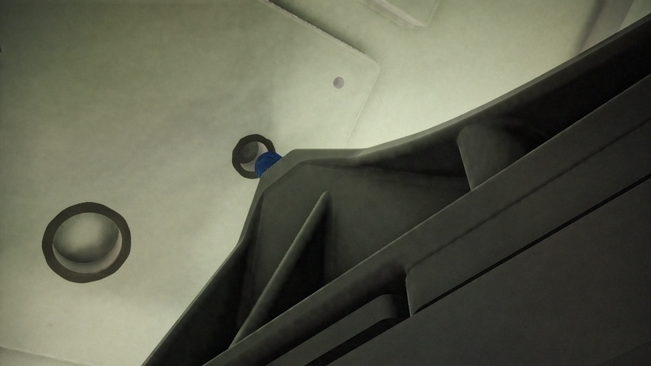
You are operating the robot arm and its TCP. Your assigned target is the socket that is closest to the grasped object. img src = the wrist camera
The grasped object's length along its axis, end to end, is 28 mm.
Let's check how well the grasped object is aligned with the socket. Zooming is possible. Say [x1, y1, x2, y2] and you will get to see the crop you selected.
[210, 120, 310, 220]
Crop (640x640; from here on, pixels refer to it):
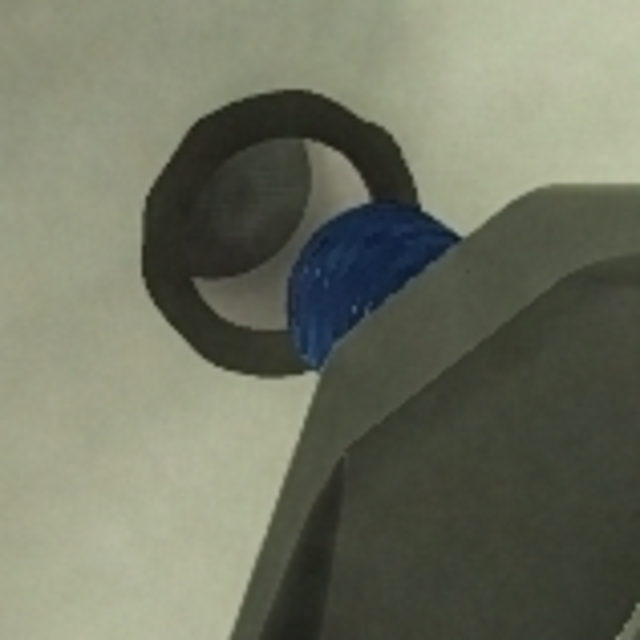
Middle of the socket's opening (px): (284, 237)
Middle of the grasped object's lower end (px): (373, 293)
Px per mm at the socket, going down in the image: 22.3
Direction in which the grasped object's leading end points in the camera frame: [-0.39, -0.27, 0.88]
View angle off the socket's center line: 23 degrees
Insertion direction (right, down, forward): [-0.40, -0.28, 0.87]
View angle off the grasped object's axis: 23 degrees
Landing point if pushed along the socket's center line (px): (335, 262)
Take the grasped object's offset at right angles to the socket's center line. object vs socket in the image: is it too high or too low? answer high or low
low
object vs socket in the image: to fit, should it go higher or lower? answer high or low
high
